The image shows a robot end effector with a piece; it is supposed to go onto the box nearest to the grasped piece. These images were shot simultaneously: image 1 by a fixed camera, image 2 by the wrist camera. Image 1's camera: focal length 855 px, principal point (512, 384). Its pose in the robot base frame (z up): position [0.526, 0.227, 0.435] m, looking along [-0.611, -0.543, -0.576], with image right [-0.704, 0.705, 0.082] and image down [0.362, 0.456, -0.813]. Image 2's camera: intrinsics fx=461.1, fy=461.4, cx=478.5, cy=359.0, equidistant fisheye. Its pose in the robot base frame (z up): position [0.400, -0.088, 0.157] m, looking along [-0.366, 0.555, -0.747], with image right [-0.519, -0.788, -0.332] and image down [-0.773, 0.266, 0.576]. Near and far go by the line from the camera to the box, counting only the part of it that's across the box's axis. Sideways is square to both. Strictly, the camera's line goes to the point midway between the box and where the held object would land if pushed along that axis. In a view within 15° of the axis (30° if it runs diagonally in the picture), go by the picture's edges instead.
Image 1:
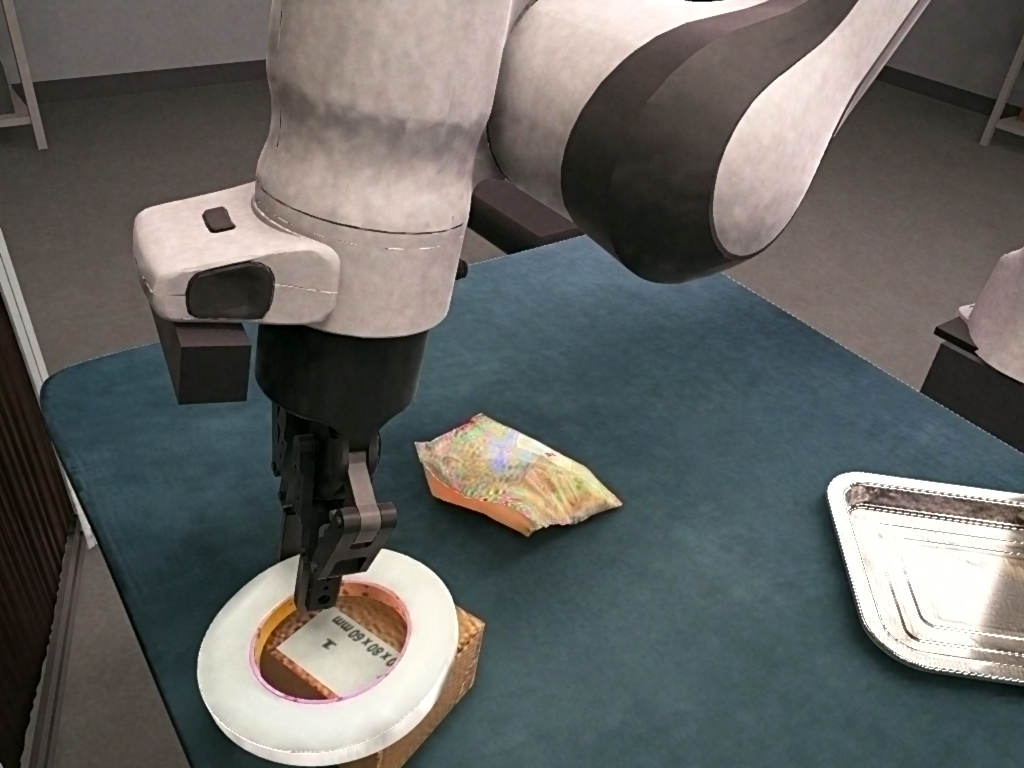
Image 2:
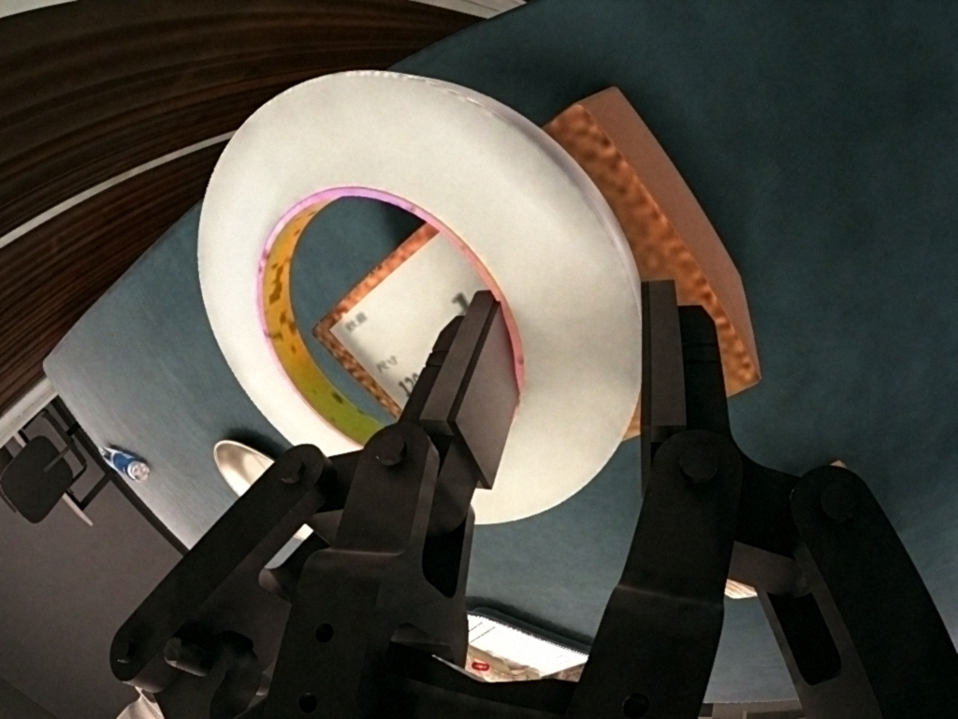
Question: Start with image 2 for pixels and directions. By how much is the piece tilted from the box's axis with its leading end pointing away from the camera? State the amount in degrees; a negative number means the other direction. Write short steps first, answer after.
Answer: Leading end at (400, 330)
10 mm back along its center line: (382, 349)
If it were straight, that would be at (381, 352)
The difference has a component of 2.0 px closer to the camera
At about 2.79 px/mm, that's 2.0 / 2.79 = 0.7 mm
Its rear end leans asin(0.7 / 10) = 4° that way, so its leading end points farther from the camera
Answer: 4

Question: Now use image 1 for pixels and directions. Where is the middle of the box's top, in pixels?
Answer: (354, 621)

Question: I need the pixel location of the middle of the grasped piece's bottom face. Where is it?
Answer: (336, 649)

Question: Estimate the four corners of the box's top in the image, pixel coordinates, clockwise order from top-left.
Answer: (218, 619), (334, 528), (486, 622), (379, 738)

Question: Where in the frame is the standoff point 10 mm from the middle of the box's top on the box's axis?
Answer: (353, 608)

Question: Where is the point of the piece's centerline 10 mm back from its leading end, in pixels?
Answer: (333, 636)

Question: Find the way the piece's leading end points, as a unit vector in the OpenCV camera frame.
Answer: [-0.01, 0.82, 0.57]

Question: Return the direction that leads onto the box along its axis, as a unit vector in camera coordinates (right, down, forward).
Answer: [-0.08, 0.81, 0.58]

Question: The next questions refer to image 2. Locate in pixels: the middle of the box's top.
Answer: (508, 356)

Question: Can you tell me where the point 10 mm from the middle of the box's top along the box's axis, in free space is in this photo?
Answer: (497, 378)

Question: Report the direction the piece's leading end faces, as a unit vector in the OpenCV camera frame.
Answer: [0.31, -0.52, 0.79]

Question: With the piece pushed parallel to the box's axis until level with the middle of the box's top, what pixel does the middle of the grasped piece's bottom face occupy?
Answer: (419, 308)

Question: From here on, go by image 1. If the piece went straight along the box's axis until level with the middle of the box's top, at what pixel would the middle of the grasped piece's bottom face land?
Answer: (336, 664)

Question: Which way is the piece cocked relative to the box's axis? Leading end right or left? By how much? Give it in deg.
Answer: 4° right

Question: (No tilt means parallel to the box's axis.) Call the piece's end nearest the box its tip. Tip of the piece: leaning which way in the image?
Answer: Right
